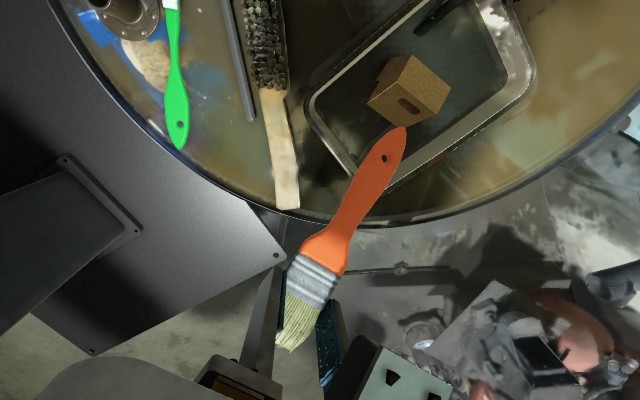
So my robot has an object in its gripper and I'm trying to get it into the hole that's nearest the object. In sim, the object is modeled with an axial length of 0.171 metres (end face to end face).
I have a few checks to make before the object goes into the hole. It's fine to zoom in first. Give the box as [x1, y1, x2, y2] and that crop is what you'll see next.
[310, 70, 460, 220]
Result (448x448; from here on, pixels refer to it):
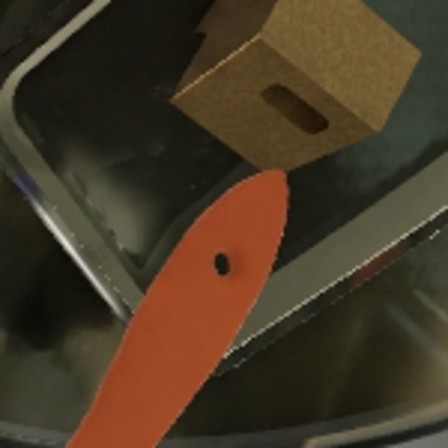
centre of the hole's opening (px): [294, 109]
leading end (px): [277, 173]
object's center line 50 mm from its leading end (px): [169, 349]
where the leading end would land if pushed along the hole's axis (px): [310, 112]
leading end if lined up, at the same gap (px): [261, 170]
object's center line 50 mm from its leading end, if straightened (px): [178, 352]
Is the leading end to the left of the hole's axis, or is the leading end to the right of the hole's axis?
right
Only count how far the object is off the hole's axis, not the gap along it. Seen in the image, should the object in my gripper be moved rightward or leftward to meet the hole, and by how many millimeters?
Leftward, 3.6 mm
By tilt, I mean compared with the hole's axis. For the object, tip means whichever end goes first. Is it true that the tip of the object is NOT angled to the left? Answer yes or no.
yes
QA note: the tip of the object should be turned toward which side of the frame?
Left
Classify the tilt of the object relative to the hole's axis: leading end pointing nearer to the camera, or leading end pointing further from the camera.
nearer
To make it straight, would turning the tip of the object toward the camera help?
No
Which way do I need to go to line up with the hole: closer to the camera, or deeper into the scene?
Deeper into the scene.
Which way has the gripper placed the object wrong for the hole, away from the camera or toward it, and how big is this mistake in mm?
Toward the camera, 1.9 mm.
